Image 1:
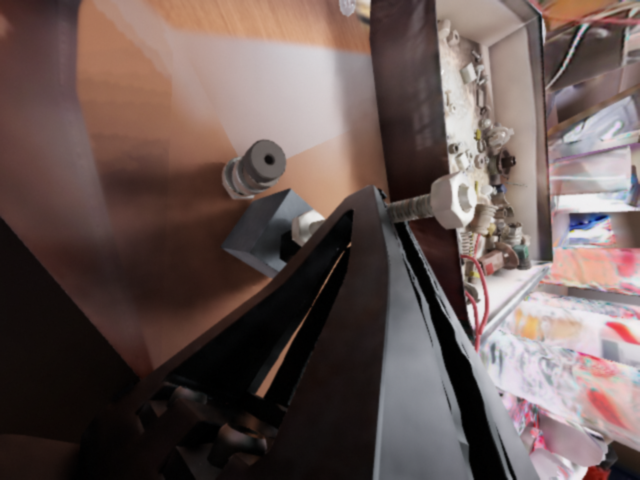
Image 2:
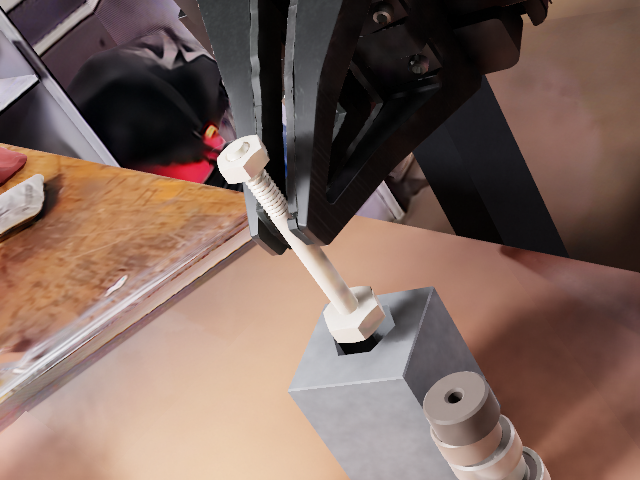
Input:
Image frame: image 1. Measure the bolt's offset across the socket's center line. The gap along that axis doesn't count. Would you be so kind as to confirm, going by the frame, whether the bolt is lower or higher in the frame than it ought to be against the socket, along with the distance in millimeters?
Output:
Higher, 7.6 mm
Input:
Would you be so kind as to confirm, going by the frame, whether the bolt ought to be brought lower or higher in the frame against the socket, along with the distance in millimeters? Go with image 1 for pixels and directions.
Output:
Lower, 7.6 mm
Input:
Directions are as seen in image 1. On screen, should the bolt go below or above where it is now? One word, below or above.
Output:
below
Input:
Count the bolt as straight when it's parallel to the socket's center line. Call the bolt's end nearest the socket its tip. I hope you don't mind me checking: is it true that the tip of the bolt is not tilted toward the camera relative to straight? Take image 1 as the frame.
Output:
No
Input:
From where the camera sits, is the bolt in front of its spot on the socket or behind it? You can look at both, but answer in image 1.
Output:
in front
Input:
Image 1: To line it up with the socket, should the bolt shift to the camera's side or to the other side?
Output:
the other side
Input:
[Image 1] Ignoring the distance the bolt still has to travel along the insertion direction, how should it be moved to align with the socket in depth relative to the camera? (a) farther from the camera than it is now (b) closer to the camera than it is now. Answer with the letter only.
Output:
a
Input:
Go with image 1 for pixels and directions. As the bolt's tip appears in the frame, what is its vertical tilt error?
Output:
Tip tilted down
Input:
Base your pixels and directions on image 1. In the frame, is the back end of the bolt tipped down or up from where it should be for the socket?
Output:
up
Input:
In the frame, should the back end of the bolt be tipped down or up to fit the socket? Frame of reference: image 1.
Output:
down
